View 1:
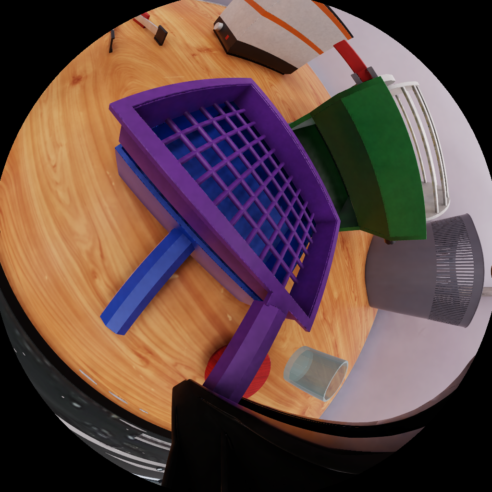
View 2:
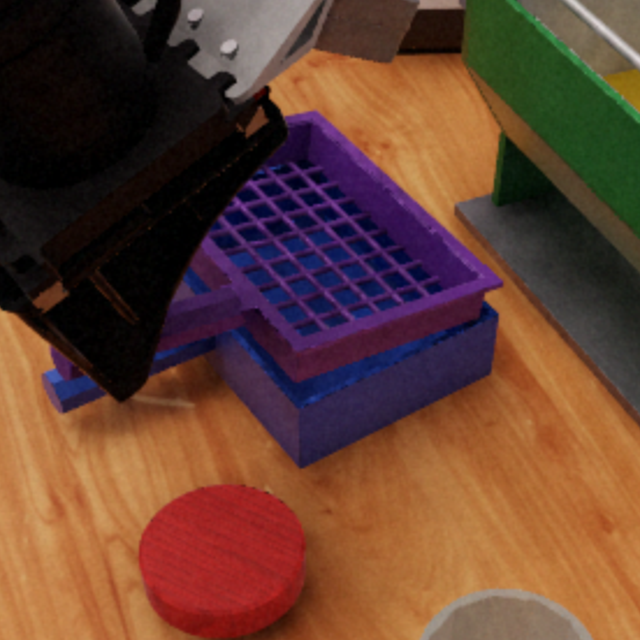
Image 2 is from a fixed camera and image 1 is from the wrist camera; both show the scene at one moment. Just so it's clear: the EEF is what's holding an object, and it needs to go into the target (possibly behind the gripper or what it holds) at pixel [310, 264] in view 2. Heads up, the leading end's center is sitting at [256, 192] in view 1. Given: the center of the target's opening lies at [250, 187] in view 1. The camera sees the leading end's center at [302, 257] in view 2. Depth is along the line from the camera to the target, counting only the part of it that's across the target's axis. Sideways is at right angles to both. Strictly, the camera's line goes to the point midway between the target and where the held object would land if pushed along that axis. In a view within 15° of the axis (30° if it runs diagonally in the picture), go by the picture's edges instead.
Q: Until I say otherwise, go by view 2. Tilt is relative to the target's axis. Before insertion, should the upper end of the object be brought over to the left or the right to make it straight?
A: left

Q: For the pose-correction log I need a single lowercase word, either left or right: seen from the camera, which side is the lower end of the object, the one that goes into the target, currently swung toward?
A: left

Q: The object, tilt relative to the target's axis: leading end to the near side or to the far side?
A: Near side

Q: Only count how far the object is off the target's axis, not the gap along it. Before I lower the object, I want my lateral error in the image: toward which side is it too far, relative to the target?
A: The left.

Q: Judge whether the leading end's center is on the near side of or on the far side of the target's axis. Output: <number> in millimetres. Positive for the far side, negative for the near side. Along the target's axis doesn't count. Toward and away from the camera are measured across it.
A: -5.6

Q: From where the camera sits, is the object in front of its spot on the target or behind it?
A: in front
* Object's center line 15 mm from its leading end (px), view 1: [274, 184]
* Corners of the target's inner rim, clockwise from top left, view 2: [134, 217], [319, 152], [491, 312], [300, 402]
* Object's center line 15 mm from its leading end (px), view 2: [306, 229]
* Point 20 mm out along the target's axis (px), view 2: [310, 229]
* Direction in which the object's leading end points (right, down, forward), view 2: [-0.24, 0.69, 0.68]
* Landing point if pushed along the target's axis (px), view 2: [303, 273]
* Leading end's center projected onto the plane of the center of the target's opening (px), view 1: [247, 195]
